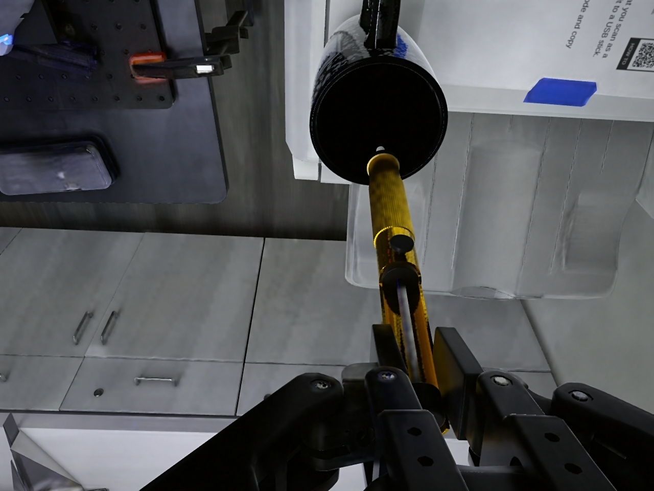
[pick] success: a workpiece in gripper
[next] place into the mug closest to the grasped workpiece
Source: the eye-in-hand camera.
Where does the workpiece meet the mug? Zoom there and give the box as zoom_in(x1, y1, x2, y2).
zoom_in(280, 30, 530, 280)
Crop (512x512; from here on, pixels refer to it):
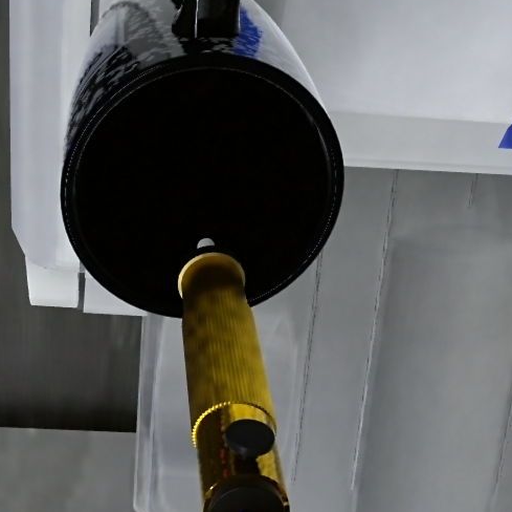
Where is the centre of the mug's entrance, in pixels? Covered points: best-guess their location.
[201, 201]
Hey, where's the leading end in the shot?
[205, 245]
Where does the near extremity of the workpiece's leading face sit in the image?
[204, 237]
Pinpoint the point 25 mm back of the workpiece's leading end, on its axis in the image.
[211, 285]
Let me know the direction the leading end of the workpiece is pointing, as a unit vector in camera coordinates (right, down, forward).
[0.02, -0.63, 0.78]
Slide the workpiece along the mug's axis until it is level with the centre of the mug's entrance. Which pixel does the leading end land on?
[205, 242]
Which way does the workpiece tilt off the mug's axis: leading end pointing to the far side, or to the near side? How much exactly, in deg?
far side, 1 degree
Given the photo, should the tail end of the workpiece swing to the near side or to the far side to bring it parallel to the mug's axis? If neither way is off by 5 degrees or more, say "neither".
neither
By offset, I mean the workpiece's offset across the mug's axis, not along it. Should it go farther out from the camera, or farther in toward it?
Farther in toward the camera, 14.2 mm.
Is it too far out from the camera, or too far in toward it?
Too far out from the camera, 14.2 mm.
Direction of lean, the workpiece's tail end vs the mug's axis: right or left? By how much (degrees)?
0 degrees
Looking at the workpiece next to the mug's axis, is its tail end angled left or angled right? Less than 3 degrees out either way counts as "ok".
ok
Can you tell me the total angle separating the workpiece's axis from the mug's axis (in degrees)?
1 degree
